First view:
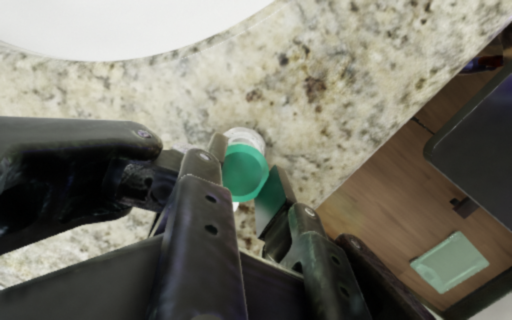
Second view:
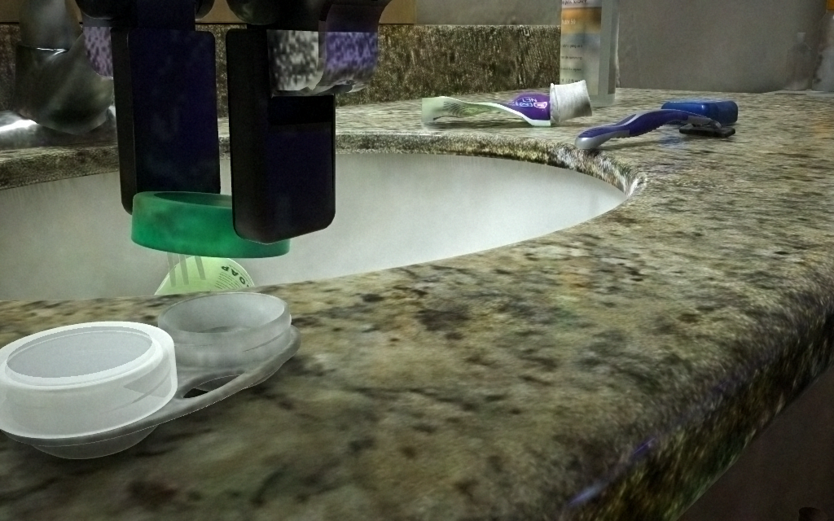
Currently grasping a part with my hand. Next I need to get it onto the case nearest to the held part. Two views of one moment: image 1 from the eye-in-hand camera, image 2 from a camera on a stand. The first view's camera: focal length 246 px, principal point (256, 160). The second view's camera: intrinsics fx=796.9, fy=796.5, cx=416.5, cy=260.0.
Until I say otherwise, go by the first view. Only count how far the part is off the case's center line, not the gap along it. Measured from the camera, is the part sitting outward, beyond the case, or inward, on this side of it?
Outward
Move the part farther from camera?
No
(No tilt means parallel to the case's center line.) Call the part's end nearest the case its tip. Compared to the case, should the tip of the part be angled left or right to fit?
Right.
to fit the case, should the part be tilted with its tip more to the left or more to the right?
right
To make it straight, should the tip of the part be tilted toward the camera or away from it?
The tip should be tilted 9° toward the camera.
